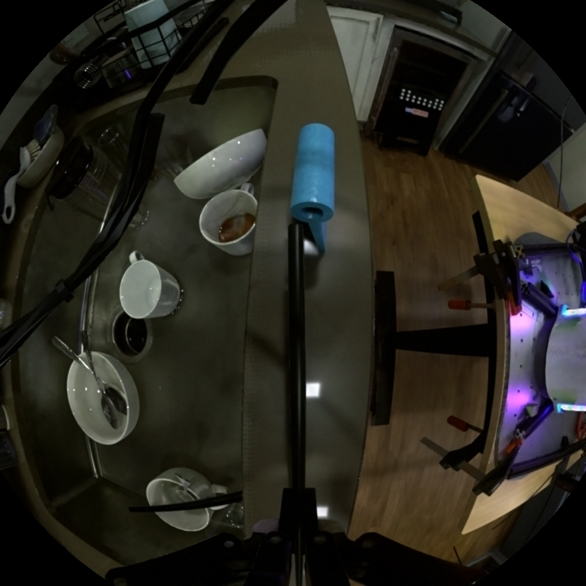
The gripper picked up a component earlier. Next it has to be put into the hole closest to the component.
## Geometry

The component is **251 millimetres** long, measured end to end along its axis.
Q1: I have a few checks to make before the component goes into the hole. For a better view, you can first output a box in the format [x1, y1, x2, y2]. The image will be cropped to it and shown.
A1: [250, 190, 350, 290]
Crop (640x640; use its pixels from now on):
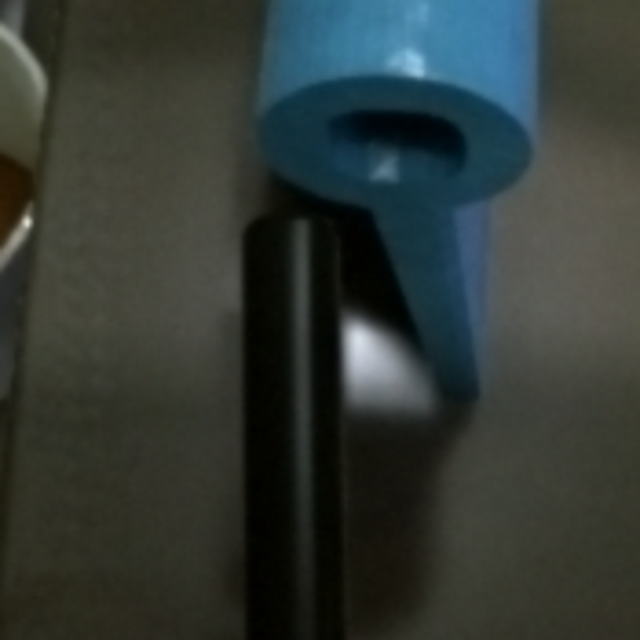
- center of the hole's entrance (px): (394, 148)
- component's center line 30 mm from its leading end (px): (296, 585)
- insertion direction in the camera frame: [0.09, -0.98, 0.18]
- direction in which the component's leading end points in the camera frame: [-0.01, -0.98, 0.18]
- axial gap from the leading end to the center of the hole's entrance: 7 mm
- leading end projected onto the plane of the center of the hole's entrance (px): (297, 150)
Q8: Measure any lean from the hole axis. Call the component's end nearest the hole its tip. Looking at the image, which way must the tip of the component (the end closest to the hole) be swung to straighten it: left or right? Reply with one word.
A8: right
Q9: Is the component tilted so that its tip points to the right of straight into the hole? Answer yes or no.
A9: no
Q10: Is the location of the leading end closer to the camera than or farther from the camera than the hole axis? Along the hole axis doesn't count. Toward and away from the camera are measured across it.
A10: farther
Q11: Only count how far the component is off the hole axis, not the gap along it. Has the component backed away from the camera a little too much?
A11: Yes
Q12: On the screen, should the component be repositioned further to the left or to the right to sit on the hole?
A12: It should be repositioned further to the right.
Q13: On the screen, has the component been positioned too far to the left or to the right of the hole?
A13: It has been positioned too far to the left.
